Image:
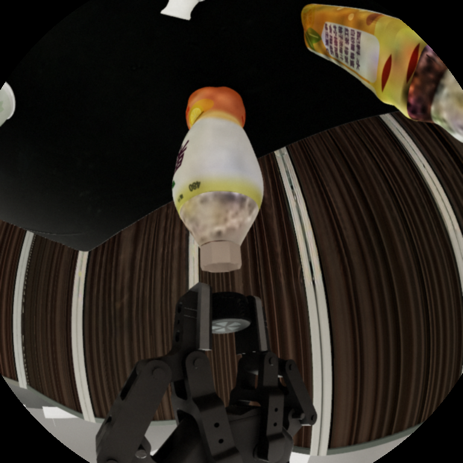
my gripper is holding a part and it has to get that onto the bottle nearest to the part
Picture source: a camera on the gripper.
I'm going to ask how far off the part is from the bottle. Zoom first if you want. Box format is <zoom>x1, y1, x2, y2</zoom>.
<zoom>170, 260, 270, 360</zoom>
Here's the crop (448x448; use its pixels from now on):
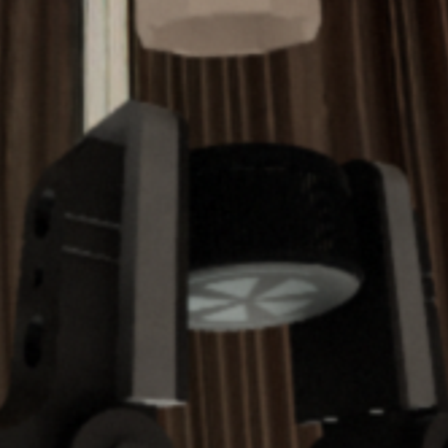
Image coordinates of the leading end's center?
(235, 194)
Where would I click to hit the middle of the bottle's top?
(228, 36)
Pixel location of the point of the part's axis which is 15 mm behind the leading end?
(246, 293)
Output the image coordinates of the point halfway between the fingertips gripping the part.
(242, 200)
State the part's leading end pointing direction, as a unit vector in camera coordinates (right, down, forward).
[-0.12, -0.68, 0.73]
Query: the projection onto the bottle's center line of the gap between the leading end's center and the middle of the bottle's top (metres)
0.0209 m
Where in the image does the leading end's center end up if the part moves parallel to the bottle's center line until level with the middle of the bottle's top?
(227, 52)
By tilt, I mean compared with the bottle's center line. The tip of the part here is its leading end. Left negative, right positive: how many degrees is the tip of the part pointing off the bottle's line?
-2°
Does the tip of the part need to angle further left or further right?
Further right
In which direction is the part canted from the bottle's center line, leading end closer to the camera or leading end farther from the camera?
farther
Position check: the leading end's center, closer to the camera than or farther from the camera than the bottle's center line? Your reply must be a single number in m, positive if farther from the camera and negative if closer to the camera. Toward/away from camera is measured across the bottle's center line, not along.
0.0103
